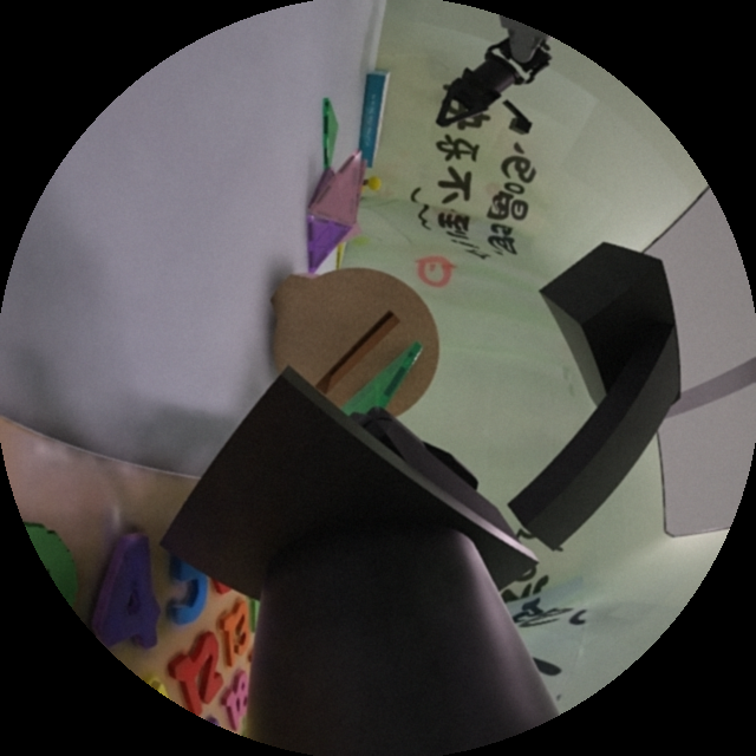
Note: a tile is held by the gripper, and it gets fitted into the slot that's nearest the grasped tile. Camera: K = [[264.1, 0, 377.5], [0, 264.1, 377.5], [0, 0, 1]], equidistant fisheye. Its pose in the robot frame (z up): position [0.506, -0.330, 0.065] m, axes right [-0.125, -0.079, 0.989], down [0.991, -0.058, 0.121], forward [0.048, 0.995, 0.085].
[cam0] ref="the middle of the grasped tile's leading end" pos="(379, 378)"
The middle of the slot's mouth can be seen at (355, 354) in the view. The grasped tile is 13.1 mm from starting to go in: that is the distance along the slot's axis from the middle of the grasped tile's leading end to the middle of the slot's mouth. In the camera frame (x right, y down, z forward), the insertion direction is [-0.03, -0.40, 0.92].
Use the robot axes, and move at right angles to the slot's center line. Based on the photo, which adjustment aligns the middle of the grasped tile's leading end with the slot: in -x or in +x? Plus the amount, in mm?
-x, 9.3 mm
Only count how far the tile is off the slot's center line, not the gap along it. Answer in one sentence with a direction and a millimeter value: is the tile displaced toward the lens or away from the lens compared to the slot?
It is displaced 11.8 mm away from the lens.
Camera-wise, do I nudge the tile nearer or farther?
nearer
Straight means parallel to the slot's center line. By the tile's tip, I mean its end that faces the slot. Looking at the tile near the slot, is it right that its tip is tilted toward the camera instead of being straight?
Yes
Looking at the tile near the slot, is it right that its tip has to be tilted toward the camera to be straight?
No
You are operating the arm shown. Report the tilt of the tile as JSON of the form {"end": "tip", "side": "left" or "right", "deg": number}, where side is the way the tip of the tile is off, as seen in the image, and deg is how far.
{"end": "tip", "side": "right", "deg": 2}
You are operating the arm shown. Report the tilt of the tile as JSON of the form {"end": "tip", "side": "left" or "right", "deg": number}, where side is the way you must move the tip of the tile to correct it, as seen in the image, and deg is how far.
{"end": "tip", "side": "left", "deg": 2}
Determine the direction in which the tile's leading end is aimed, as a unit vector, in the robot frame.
[-0.39, 0.92, 0.03]
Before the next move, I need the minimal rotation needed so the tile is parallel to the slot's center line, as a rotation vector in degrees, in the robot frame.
[-2, -1, -3]
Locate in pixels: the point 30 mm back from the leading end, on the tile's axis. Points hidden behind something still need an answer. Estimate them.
(378, 402)
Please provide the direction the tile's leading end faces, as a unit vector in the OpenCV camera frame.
[0.01, -0.43, 0.90]
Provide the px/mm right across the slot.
1.5
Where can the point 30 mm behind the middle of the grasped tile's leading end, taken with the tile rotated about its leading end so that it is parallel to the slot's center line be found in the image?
(380, 400)
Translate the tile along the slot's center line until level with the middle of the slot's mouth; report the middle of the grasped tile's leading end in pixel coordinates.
(378, 371)
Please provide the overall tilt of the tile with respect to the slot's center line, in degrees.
3 deg
